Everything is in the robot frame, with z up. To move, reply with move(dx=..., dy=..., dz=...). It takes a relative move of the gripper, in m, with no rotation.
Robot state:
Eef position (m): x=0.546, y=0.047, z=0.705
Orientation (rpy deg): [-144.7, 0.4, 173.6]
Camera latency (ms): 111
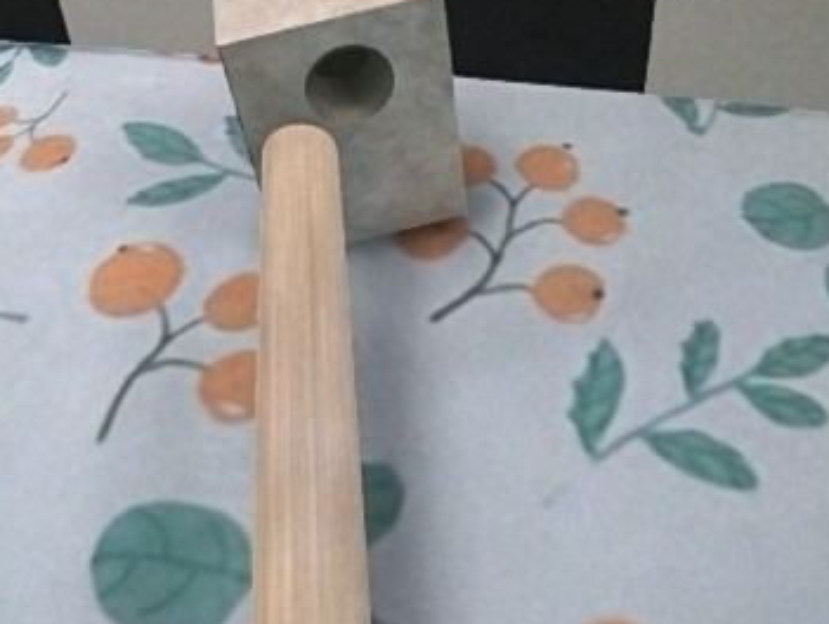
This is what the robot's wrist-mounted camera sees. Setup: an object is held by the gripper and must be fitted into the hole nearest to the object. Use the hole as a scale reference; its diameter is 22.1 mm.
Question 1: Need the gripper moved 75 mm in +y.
move(dx=0.000, dy=0.075, dz=0.000)
